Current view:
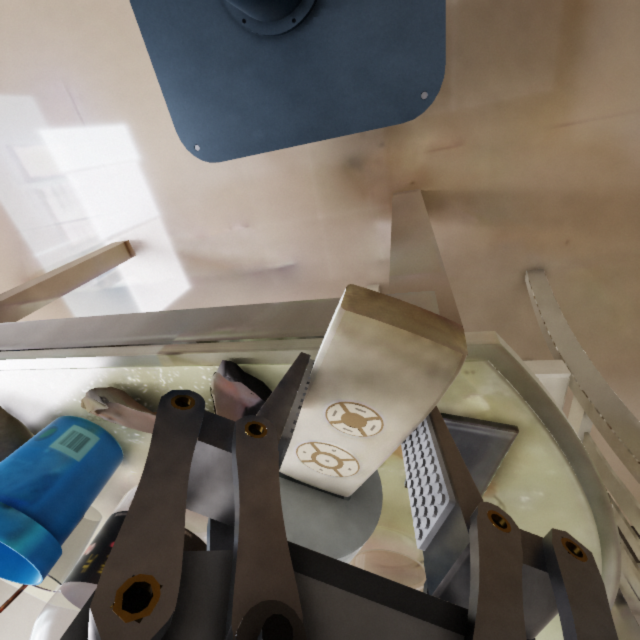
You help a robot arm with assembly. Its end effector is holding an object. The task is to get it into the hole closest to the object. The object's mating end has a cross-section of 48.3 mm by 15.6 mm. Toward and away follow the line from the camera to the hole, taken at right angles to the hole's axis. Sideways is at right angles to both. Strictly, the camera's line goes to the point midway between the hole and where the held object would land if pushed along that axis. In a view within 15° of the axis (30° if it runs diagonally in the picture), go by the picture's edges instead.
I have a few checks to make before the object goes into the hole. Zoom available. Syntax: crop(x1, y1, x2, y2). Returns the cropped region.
crop(140, 170, 500, 530)
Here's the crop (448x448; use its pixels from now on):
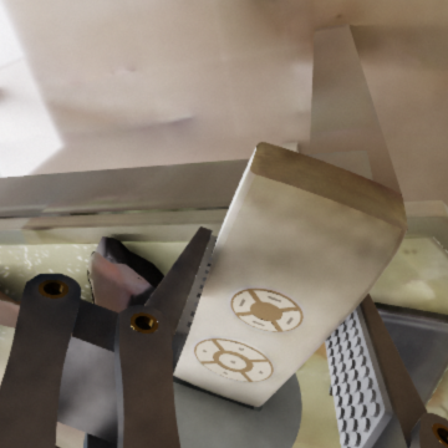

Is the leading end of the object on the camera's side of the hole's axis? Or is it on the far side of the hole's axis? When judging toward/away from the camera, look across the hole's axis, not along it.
camera's side

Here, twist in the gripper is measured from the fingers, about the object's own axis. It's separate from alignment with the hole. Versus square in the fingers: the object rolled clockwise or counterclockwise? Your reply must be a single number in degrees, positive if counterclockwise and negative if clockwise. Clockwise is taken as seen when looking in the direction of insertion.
-0.2

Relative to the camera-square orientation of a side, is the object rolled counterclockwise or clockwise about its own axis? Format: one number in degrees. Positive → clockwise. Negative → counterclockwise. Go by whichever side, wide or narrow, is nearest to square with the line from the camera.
-15.6

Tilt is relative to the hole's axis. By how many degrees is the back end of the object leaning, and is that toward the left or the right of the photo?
2.9°, toward the right.

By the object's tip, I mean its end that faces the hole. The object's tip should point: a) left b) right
b

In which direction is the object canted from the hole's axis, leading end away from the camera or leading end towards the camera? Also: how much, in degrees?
away, 6.4°

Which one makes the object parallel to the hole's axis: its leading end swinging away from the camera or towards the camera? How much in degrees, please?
towards, 6.4°

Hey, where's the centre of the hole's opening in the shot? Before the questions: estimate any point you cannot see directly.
(216, 380)

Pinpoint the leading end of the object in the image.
(215, 379)

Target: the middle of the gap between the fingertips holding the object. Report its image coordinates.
(271, 284)

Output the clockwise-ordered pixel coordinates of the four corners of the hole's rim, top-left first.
(174, 349), (265, 381), (261, 412), (164, 378)

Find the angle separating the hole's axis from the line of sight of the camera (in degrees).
32.5°

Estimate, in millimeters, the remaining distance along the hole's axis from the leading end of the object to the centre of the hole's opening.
3 mm

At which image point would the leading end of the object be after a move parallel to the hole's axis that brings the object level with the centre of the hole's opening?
(214, 382)

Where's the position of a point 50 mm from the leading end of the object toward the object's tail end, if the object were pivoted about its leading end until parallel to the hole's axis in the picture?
(244, 316)
